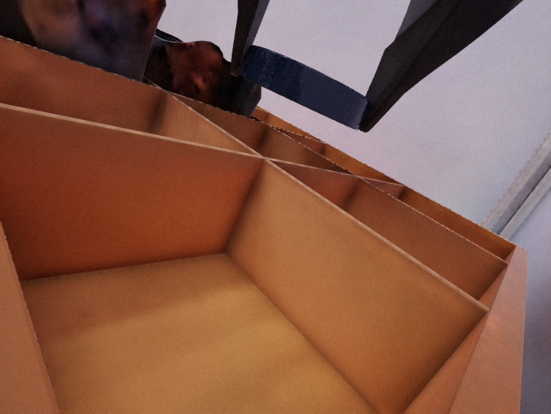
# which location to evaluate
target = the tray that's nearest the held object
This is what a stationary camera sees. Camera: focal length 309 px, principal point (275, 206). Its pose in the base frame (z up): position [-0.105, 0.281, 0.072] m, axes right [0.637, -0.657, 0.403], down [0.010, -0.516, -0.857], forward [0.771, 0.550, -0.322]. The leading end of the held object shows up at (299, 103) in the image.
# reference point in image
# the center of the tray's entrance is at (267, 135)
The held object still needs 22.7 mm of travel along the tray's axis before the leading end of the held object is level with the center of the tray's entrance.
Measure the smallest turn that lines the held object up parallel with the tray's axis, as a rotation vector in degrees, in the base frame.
[0, 0, 0]
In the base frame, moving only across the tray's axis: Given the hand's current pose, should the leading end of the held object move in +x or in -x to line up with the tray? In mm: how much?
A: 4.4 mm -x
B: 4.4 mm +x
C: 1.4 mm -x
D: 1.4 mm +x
B
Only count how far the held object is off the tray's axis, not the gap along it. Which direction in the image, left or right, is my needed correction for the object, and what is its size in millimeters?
Left, 8.6 mm
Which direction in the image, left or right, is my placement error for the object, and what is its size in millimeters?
Right, 8.6 mm
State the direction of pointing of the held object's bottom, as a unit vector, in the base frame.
[0.01, 0.00, -1.00]
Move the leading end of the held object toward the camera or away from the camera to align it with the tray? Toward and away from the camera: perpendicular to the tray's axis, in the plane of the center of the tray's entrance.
away
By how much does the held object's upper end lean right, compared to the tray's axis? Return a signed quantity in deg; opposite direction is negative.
0
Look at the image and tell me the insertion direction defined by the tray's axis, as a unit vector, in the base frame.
[0.00, 0.00, -1.00]
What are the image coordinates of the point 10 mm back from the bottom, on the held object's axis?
(307, 83)
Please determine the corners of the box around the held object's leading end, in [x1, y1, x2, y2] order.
[238, 75, 357, 130]
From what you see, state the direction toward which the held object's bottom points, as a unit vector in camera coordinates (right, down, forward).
[-0.40, 0.86, 0.33]
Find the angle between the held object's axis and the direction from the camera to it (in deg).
90
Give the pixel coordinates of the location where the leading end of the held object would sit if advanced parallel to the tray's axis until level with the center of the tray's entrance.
(280, 145)
